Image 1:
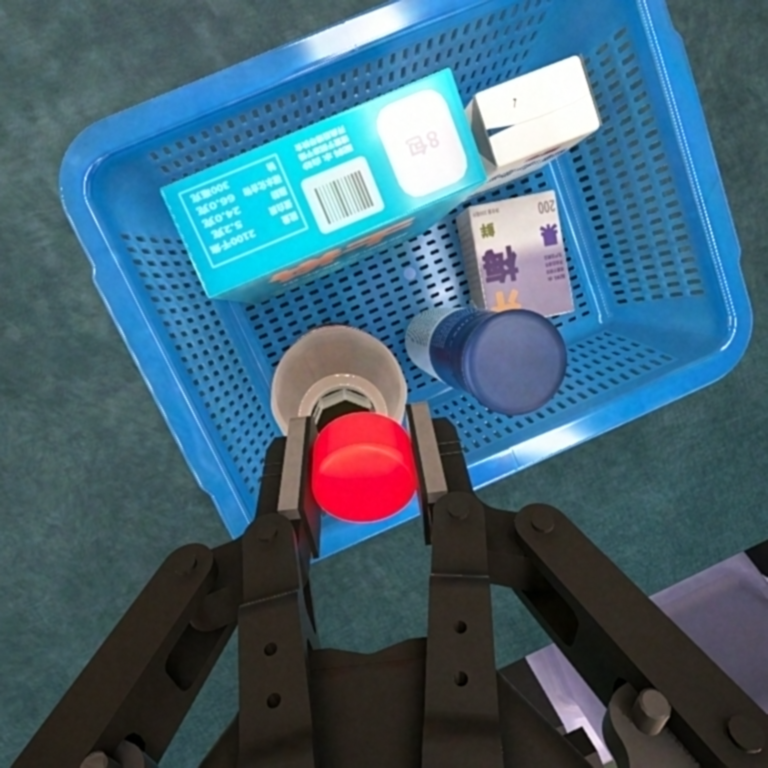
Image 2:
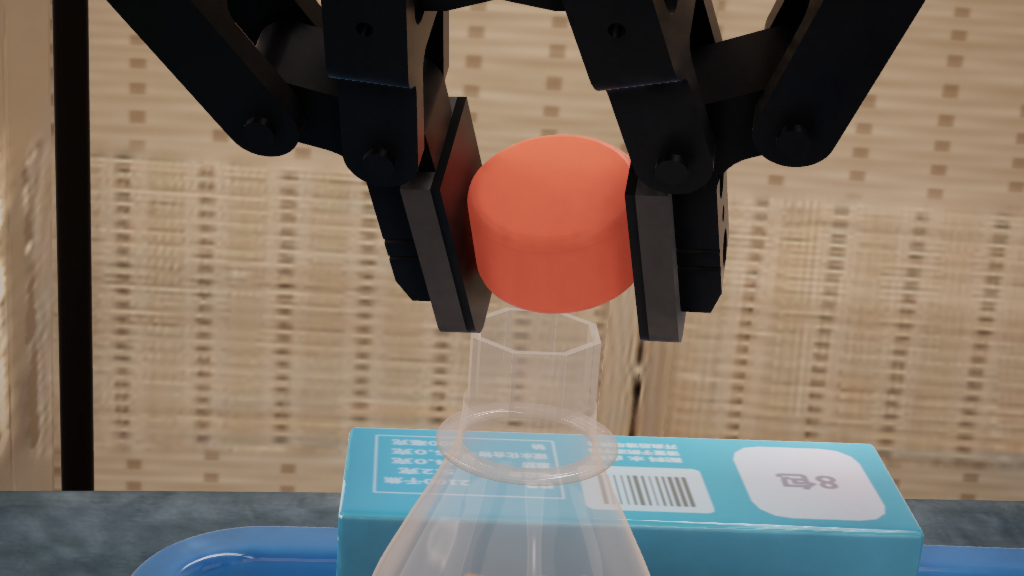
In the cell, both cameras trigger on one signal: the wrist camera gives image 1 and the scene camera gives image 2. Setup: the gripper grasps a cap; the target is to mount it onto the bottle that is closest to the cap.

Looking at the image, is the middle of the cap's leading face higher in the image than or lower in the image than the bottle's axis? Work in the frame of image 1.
Lower

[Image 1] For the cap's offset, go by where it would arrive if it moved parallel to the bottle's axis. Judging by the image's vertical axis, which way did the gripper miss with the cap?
Down

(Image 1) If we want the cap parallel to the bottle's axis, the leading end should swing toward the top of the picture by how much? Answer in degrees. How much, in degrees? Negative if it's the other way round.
-25

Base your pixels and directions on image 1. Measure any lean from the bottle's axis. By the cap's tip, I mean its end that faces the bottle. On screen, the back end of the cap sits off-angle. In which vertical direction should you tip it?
Up

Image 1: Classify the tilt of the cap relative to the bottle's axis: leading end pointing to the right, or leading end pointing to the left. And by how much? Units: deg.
1 degree right

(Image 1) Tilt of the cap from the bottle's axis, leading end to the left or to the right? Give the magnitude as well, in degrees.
1 degree right

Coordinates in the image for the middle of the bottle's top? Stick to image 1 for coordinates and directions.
x=345, y=431

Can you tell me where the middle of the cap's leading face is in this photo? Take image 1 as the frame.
x=362, y=449

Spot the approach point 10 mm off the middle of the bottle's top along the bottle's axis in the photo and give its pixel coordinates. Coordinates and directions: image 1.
x=347, y=438

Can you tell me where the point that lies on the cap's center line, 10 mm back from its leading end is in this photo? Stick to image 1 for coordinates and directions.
x=364, y=472

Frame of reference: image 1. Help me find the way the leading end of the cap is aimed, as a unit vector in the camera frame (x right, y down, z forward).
[-0.08, -0.55, 0.83]

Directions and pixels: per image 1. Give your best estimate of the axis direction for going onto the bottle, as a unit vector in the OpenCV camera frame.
[-0.11, -0.14, 0.98]

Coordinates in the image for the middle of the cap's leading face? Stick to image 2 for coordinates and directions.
x=562, y=259

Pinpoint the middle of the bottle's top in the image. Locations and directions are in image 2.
x=536, y=330

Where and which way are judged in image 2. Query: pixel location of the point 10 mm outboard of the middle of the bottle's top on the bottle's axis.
x=540, y=277

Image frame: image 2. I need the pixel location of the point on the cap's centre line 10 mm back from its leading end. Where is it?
x=557, y=215

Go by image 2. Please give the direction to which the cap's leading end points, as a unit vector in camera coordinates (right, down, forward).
[0.10, 0.73, 0.67]

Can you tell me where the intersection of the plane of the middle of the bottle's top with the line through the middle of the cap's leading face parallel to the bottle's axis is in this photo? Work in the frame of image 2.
x=556, y=338

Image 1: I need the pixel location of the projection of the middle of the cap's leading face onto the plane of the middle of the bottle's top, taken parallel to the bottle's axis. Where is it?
x=359, y=437

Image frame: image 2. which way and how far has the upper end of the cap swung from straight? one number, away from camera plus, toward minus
-24°
